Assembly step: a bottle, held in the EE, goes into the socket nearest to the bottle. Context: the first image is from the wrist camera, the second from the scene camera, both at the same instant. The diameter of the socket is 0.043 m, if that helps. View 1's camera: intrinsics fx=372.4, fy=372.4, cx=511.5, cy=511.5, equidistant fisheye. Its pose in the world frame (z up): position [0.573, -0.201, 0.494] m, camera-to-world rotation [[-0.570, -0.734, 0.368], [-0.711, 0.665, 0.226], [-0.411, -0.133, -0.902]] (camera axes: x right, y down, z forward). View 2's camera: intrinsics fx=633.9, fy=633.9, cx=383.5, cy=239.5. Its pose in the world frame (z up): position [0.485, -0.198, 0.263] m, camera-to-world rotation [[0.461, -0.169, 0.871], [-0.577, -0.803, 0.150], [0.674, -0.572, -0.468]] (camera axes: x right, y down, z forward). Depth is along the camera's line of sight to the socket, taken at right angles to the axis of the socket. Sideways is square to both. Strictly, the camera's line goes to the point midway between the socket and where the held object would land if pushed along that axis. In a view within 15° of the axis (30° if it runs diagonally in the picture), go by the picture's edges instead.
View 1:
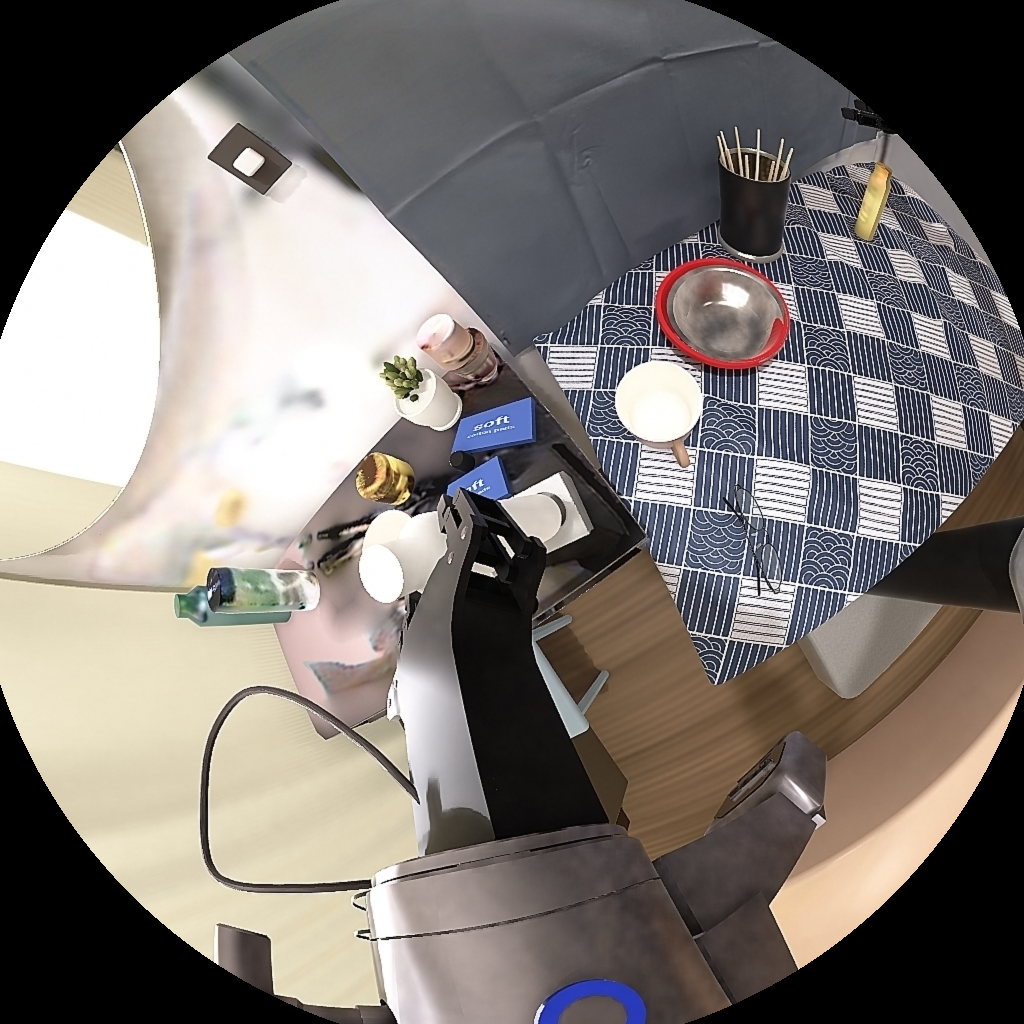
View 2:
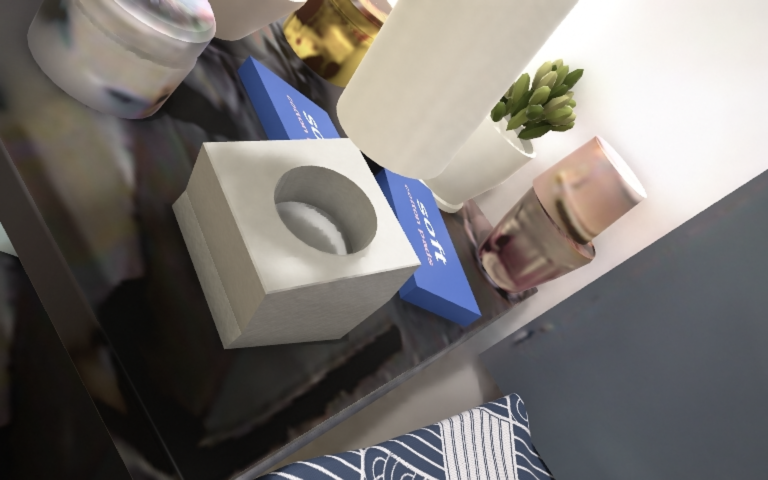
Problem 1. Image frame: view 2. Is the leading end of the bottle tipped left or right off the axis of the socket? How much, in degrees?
left, 1°

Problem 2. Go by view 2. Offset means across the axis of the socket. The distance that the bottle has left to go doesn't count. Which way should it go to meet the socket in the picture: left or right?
Left

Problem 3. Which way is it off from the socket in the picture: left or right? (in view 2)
Right

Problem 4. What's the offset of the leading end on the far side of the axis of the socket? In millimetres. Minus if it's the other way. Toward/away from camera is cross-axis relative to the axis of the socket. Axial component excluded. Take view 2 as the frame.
-1.9

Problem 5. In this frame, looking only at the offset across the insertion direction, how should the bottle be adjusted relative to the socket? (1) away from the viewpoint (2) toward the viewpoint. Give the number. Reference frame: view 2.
1

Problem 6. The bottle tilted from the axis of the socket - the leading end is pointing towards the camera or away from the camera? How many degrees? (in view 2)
towards, 6°

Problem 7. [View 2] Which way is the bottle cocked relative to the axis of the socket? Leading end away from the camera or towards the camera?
towards
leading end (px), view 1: [538, 517]
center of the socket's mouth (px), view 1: [545, 513]
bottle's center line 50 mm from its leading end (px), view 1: [518, 525]
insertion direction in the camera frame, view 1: [0.28, -0.16, 0.95]
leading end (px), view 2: [392, 133]
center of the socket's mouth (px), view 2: [327, 208]
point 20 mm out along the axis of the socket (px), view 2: [348, 175]
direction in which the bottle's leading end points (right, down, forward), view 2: [-0.49, 0.62, 0.61]
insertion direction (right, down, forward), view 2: [-0.44, 0.57, 0.69]
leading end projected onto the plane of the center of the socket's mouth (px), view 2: [336, 218]
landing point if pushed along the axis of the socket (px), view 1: [548, 509]
